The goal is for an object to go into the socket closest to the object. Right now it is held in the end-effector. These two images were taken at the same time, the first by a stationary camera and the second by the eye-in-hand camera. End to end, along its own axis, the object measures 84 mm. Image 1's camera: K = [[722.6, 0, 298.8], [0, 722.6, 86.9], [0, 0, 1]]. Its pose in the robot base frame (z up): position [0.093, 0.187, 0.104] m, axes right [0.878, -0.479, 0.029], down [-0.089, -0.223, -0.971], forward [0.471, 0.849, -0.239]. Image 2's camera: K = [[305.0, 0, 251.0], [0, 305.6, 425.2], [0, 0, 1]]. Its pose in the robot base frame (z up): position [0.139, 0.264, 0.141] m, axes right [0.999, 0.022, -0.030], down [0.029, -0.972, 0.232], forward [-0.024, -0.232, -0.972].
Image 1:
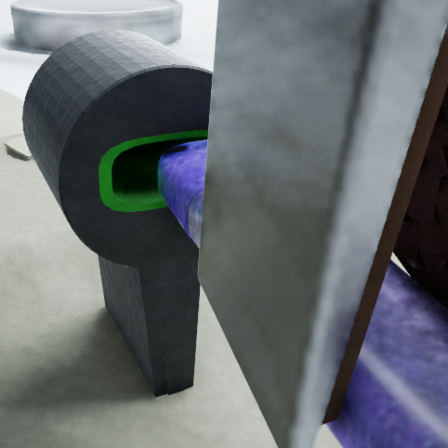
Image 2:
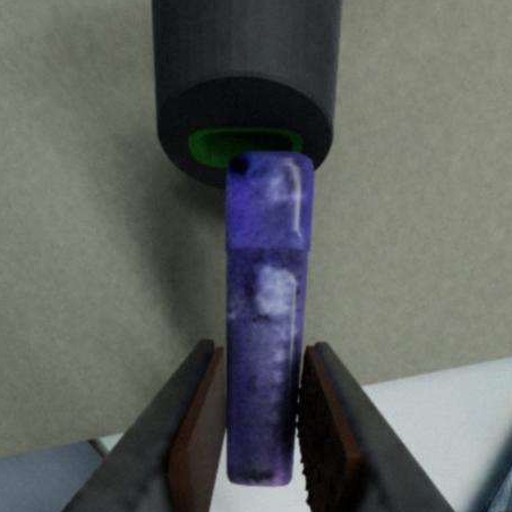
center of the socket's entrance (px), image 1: (170, 170)
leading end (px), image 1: (205, 162)
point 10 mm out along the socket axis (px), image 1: (188, 188)
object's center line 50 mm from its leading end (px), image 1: (344, 314)
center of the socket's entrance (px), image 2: (245, 149)
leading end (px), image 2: (270, 160)
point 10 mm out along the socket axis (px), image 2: (244, 197)
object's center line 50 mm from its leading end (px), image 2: (263, 374)
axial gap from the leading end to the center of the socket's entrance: 3.1 mm
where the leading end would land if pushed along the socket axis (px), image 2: (271, 144)
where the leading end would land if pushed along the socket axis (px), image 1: (199, 157)
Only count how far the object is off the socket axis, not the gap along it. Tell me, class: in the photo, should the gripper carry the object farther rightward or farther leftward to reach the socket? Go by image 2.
It should carry it farther leftward.
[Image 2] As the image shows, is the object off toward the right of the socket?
Yes
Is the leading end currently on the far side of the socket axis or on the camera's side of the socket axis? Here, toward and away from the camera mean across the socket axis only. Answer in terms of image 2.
camera's side
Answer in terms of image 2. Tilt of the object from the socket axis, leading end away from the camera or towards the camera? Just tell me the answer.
towards
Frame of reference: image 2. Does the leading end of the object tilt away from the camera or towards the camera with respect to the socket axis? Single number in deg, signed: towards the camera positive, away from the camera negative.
5
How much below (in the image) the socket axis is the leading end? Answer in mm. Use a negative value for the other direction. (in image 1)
-1.5
